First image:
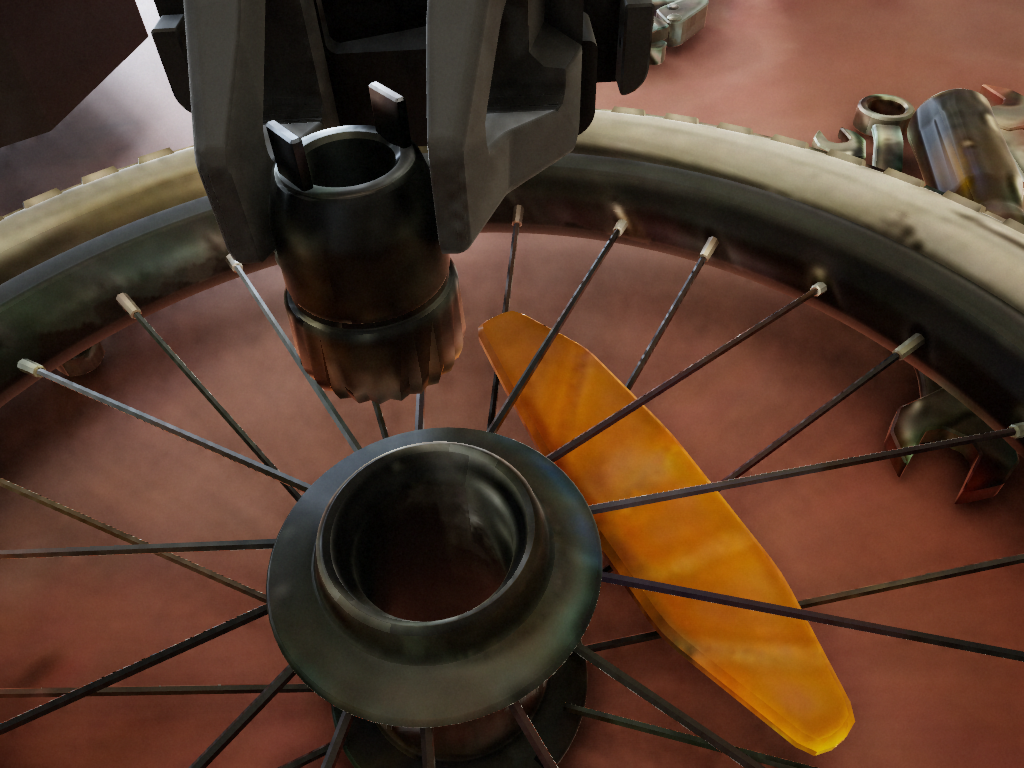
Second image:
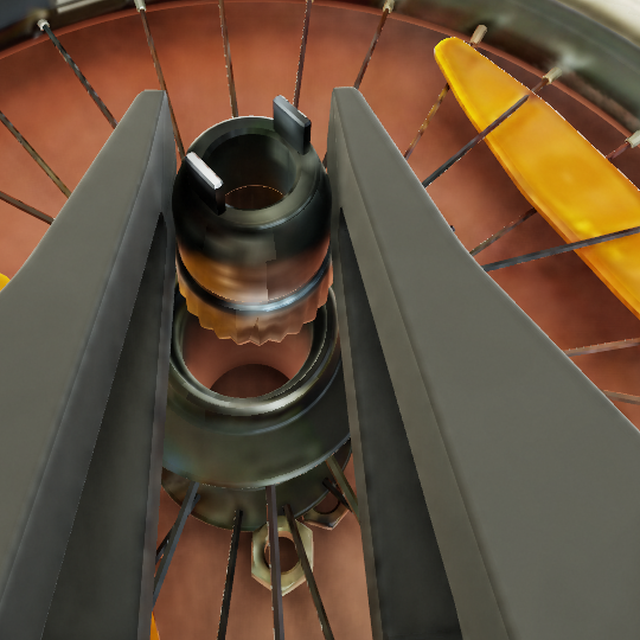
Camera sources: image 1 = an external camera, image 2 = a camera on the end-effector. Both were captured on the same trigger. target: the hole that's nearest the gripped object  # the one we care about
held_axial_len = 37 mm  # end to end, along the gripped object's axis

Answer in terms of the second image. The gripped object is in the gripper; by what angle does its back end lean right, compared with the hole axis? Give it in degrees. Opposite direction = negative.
-1

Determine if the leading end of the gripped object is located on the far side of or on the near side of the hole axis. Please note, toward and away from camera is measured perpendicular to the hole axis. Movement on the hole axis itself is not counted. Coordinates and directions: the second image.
Near side

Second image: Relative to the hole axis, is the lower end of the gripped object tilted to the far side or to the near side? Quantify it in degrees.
0°

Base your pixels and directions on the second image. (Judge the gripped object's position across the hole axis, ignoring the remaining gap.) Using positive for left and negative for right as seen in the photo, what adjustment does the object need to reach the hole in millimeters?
+2.5 mm

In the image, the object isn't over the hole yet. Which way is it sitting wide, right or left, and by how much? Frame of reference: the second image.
Right, 2.5 mm

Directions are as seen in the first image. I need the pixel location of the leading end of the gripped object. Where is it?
[385, 350]

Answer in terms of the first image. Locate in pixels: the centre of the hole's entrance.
[429, 526]

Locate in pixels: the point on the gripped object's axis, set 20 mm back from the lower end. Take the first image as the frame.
[362, 236]

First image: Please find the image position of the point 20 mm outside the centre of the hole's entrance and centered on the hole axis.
[414, 453]

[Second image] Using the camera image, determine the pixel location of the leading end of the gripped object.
[257, 279]

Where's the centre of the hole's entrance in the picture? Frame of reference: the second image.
[245, 316]

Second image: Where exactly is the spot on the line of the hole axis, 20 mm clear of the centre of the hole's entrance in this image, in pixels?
[241, 270]

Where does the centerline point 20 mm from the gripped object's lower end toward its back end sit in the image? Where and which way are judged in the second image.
[253, 213]

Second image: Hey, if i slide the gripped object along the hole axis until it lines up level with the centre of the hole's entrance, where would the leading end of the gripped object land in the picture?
[259, 357]

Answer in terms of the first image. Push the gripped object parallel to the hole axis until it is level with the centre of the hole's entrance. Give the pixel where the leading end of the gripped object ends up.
[414, 486]
